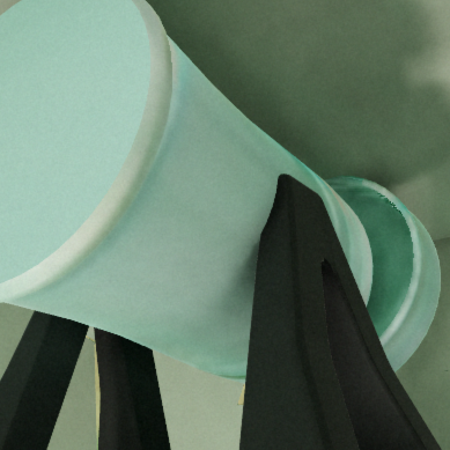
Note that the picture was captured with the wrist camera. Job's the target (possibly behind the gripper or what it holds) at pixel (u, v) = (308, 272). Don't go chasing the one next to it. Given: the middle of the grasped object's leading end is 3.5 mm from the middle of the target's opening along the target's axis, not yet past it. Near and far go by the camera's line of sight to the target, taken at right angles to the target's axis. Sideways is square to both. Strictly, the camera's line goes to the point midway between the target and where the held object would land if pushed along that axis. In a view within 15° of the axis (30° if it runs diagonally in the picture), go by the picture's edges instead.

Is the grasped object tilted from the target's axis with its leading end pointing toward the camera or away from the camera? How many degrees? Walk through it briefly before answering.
If it were straight, the grasped object would be seen about 40° from end-on
It's seen about 34° from end-on
Its back end leans 40 - 34 = 6° toward the camera, so its leading end points away from the camera
So: Away, 6°

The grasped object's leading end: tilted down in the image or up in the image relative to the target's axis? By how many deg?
Up, 5°

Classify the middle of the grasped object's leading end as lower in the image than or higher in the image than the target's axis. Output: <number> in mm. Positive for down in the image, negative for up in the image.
6.7

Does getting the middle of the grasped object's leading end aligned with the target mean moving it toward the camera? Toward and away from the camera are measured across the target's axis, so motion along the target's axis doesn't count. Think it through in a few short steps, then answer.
Leading end at (272, 280), target at (308, 272)
Gap along the axis ≈ 3.5 mm
Pushed straight in, it lands at (280, 286)
Its miss has a component of 11.2 px away from the camera
Scale that way ≈ 3.52 px/mm
Offset = 11.2 / 3.52 = 3.2 mm
So: Yes

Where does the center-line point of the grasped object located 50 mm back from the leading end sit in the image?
(131, 195)

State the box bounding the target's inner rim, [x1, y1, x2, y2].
[217, 179, 412, 375]

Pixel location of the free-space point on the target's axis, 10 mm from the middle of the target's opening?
(287, 252)

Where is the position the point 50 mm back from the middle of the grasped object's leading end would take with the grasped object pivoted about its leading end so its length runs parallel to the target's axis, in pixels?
(133, 159)
